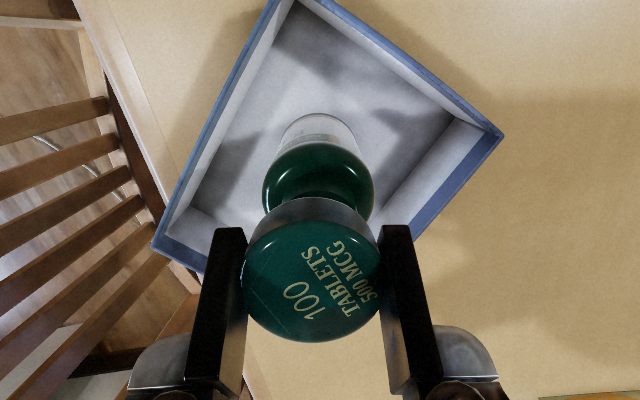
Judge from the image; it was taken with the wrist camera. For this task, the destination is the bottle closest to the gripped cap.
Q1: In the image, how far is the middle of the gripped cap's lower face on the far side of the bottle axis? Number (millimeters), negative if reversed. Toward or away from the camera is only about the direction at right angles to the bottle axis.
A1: -1.9

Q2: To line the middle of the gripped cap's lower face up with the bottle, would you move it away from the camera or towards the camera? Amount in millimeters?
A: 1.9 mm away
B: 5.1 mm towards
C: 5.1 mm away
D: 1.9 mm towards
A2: A
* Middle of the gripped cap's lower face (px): [312, 254]
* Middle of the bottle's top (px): [318, 228]
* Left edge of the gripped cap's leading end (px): [249, 253]
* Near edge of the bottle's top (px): [319, 190]
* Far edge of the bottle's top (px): [318, 263]
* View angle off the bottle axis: 30 degrees
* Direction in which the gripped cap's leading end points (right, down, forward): [-0.02, -0.39, 0.92]
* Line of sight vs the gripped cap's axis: 33 degrees
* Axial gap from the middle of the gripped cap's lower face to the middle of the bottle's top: 19.0 mm
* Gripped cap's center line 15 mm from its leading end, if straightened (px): [312, 285]
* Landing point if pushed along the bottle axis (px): [313, 224]
